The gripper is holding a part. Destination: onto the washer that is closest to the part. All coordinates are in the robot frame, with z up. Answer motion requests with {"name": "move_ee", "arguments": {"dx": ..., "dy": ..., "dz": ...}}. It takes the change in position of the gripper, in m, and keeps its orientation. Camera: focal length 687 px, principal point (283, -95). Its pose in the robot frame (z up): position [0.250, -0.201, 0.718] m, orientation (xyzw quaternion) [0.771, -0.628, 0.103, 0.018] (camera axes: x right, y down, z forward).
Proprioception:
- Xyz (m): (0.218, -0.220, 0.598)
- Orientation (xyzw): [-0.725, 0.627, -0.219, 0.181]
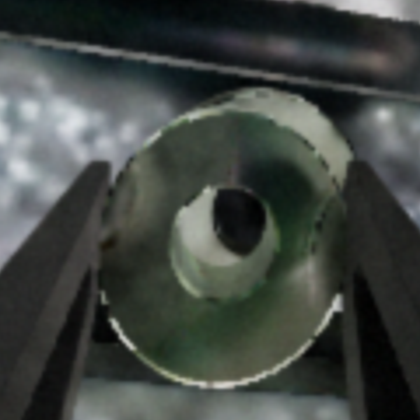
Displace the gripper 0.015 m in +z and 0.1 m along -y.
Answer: {"name": "move_ee", "arguments": {"dx": 0.000, "dy": -0.100, "dz": 0.015}}
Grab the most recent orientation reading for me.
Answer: [-0.725, 0.627, -0.219, 0.181]
